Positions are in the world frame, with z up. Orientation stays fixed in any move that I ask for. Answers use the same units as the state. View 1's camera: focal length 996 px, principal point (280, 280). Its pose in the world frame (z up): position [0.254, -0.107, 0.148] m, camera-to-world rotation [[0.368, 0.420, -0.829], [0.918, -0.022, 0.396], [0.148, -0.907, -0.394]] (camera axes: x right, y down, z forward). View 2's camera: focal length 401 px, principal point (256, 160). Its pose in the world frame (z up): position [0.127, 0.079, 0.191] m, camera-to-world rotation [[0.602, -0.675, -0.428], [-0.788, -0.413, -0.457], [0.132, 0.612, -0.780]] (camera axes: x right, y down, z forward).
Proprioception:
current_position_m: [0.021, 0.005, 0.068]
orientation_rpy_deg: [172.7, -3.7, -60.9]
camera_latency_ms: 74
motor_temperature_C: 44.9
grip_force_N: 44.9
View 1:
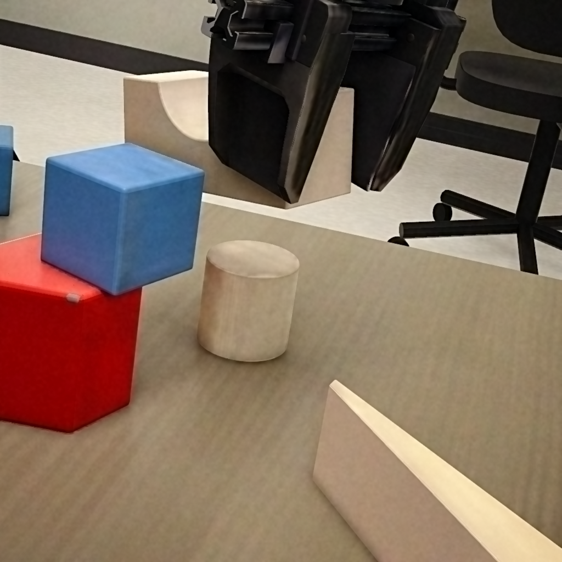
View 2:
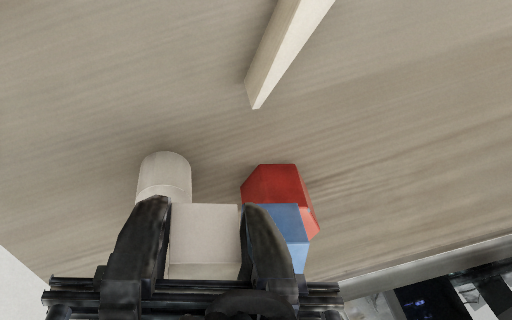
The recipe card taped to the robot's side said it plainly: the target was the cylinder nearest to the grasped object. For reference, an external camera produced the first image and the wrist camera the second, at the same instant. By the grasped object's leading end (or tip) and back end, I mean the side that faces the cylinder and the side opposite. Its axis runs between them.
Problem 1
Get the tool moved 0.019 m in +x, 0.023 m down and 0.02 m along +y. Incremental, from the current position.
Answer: [0.019, 0.020, -0.023]
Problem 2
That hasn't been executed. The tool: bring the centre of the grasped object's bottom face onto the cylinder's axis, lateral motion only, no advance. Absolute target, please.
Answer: [0.009, 0.019, 0.068]
